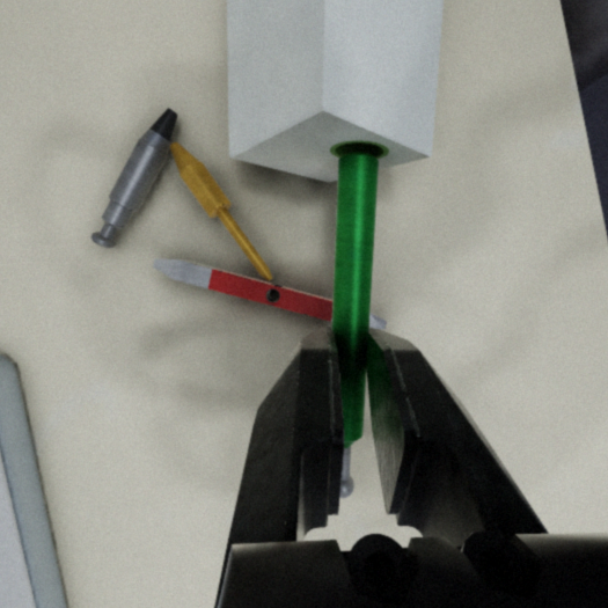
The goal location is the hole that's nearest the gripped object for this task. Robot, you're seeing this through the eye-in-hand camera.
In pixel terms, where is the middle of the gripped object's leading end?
[358, 158]
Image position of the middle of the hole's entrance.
[359, 151]
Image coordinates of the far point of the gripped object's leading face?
[358, 164]
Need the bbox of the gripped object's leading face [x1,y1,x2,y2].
[338, 150, 378, 164]
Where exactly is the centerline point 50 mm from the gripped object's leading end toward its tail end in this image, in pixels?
[350, 323]
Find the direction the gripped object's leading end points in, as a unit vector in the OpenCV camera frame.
[0.04, -0.99, -0.14]
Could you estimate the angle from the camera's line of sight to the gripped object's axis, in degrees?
72°
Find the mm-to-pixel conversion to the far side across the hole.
1.2
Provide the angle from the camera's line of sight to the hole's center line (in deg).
72°
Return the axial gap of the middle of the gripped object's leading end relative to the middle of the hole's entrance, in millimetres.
1.0 mm
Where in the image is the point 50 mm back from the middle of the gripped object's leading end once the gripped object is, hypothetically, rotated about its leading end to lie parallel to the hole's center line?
[351, 323]
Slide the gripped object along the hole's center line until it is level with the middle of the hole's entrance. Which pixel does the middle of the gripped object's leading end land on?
[358, 154]
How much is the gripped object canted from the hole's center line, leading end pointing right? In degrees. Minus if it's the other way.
0
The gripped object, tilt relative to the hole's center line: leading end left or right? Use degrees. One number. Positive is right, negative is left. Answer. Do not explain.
0
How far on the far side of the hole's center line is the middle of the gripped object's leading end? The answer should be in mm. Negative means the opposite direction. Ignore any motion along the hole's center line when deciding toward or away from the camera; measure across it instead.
2.6
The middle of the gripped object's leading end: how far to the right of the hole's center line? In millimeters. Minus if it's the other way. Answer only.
-0.1
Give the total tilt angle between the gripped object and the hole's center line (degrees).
1°
